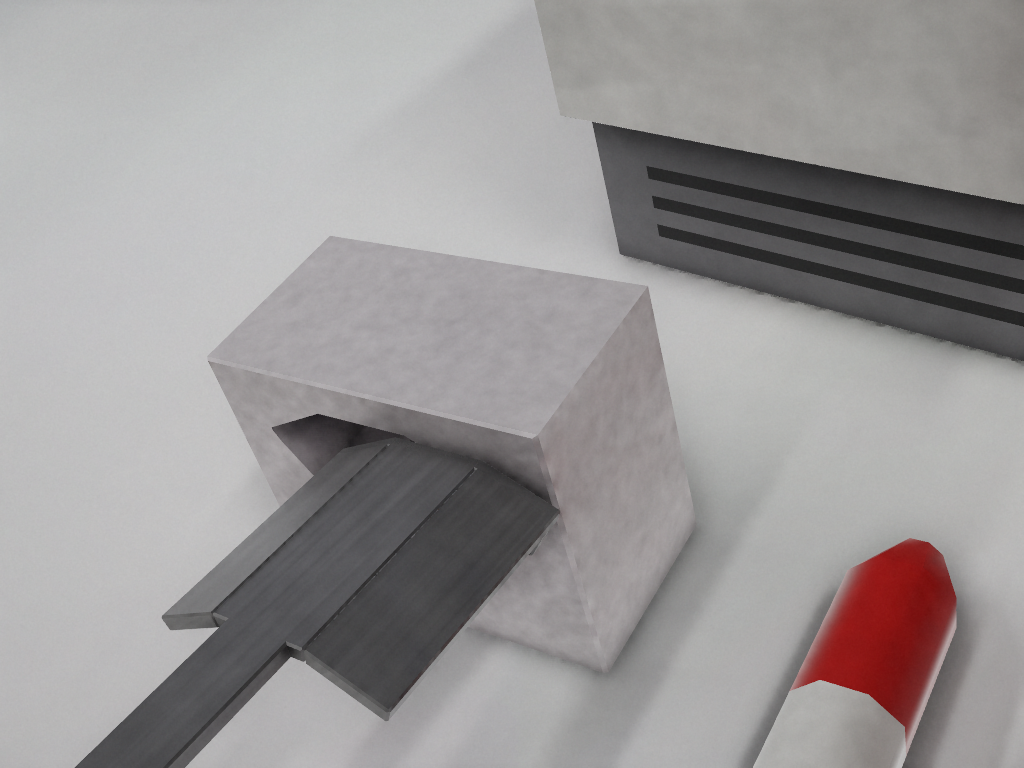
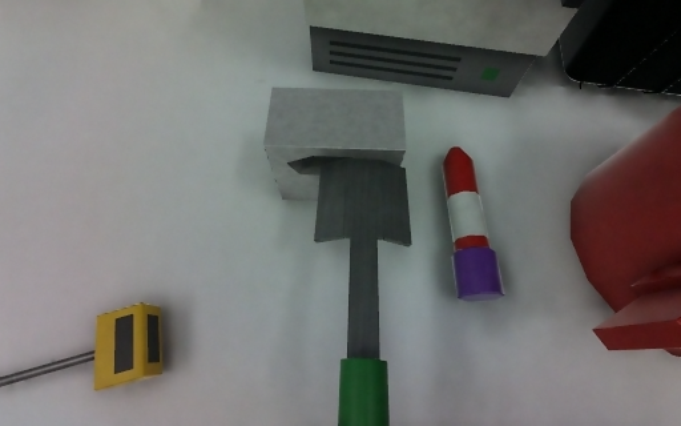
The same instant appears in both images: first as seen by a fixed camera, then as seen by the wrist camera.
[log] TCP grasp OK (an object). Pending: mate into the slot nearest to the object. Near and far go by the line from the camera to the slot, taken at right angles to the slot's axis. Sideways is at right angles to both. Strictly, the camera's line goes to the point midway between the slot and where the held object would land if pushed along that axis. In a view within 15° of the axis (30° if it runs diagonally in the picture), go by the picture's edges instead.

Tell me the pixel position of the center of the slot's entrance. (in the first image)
[376, 463]
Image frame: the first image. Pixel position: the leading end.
[448, 485]
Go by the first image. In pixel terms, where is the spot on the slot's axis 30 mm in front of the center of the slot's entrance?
[249, 615]
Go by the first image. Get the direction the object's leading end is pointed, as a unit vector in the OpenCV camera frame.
[0.54, -0.54, 0.65]
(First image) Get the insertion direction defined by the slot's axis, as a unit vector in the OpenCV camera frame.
[0.50, -0.64, 0.58]
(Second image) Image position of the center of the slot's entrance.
[331, 166]
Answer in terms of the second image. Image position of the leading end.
[363, 168]
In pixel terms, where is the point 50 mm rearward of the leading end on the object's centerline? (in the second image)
[362, 274]
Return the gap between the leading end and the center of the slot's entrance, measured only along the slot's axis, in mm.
1 mm
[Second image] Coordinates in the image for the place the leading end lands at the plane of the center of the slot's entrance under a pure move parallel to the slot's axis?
[363, 166]
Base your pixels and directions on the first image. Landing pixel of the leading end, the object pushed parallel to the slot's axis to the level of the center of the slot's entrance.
[453, 479]
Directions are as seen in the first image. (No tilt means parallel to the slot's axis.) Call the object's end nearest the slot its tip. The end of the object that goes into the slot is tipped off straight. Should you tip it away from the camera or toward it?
toward
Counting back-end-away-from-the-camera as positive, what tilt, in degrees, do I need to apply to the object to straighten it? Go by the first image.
5 degrees
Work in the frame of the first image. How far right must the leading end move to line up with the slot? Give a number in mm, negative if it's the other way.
-10
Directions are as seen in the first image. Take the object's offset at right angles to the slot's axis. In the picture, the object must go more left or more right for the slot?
More left
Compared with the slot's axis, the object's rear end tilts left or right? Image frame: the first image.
Left
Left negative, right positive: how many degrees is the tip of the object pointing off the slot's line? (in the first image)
5°
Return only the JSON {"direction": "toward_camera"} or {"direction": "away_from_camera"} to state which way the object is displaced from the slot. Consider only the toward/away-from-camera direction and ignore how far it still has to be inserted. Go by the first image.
{"direction": "toward_camera"}
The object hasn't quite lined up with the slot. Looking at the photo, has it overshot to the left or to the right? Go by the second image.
It has overshot to the right.
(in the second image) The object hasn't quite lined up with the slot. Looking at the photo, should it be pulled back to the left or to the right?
It should be pulled back to the left.
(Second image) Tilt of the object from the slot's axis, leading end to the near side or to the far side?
Far side
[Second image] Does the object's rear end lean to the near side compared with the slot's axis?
Yes
